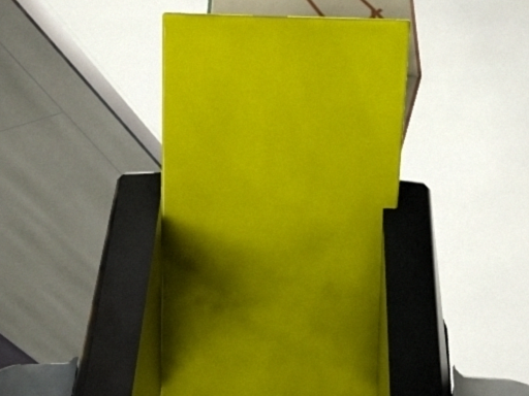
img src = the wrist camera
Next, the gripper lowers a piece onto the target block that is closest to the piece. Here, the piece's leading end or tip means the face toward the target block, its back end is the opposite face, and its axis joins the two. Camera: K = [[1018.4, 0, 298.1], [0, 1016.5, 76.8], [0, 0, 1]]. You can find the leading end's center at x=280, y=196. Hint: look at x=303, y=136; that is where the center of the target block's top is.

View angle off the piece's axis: 44 degrees
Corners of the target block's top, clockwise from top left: x=200, y=60, x=424, y=75, x=390, y=201, x=196, y=190
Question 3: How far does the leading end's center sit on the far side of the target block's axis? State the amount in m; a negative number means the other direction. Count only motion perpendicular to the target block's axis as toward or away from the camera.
-0.002
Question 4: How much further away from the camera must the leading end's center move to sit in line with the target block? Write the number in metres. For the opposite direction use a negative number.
0.002
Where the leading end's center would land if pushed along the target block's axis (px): x=281, y=127
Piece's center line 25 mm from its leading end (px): x=275, y=344
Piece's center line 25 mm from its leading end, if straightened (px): x=277, y=363
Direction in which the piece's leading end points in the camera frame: [0.01, -0.61, 0.79]
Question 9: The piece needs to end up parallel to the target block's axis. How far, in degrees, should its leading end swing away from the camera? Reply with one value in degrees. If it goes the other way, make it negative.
-10
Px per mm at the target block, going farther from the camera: 4.3
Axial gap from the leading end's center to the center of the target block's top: 0.013 m
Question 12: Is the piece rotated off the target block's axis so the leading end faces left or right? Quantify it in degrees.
Right, 1 degree
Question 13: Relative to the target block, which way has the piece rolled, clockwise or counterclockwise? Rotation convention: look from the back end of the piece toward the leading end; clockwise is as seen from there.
Counterclockwise
